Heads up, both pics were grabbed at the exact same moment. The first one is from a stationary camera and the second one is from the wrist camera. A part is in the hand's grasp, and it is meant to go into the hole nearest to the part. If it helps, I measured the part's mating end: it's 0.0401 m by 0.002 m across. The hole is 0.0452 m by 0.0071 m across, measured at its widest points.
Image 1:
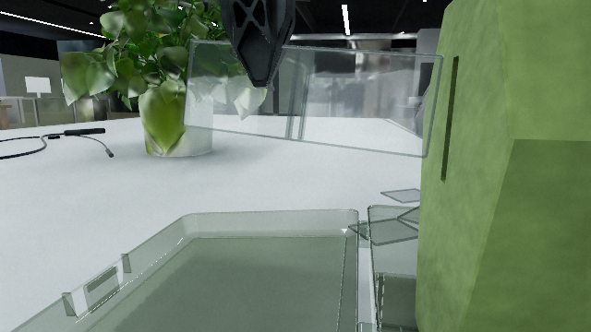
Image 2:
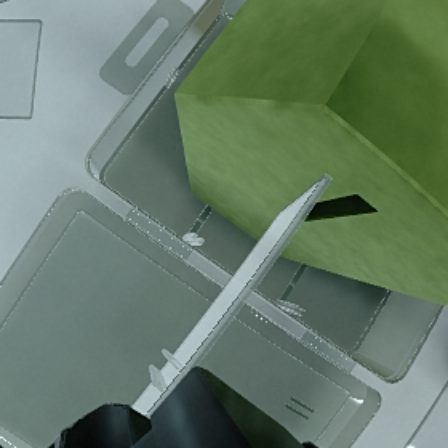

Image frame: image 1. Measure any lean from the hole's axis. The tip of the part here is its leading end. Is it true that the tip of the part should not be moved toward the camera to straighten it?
Yes

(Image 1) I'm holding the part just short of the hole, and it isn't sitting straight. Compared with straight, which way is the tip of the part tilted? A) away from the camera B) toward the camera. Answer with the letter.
B

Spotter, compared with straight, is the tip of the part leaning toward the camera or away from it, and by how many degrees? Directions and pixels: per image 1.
Toward the camera, 4°

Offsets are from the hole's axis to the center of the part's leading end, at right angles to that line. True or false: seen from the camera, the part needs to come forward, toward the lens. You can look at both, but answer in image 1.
True

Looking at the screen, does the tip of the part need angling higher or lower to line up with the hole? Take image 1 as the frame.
Higher

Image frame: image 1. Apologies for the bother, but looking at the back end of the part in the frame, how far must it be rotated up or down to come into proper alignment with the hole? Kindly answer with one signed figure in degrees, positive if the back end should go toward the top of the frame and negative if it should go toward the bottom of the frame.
-5°

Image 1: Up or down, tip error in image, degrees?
Down 5°

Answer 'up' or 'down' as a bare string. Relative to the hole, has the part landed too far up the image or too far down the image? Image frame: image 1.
up

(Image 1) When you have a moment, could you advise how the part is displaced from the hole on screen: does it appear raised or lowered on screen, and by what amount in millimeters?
Raised, 5.0 mm

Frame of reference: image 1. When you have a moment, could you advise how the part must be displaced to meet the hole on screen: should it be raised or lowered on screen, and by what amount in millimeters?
Lowered, 5.0 mm
